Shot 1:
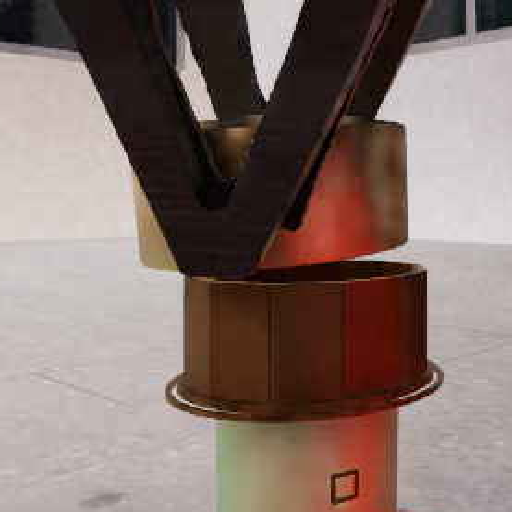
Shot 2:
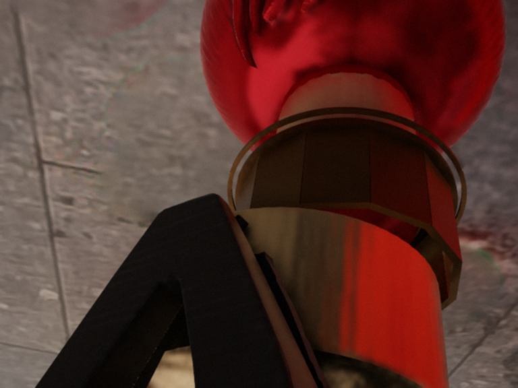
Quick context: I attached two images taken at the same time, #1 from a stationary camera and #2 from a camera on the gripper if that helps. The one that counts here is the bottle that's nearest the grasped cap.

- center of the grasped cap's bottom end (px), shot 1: x=281, y=249
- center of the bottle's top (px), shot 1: x=309, y=268
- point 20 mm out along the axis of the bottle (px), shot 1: x=309, y=157
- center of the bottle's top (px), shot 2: x=340, y=280
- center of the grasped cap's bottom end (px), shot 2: x=299, y=288
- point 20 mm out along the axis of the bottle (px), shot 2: x=337, y=385
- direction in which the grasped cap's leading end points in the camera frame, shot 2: [0.14, -0.77, 0.62]
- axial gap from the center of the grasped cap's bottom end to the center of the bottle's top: 3.2 mm
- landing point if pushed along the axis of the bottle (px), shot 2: x=300, y=274
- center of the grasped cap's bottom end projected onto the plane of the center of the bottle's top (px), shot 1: x=281, y=267
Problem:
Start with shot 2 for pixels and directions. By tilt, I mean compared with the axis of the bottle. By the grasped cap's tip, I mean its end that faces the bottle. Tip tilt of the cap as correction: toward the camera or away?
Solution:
As correction, the tip should be tilted 4° away from the camera.
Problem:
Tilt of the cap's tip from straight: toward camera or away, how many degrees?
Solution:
Toward, 4°
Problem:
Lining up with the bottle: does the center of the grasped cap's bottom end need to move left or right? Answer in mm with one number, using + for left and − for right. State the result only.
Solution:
-7.3
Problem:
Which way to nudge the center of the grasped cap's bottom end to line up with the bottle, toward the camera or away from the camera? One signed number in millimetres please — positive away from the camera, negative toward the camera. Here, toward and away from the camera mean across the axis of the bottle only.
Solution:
0.9
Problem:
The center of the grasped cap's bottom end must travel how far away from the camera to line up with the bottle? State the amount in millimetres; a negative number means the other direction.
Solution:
0.9
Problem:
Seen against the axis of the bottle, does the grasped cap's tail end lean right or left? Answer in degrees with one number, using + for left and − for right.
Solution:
1
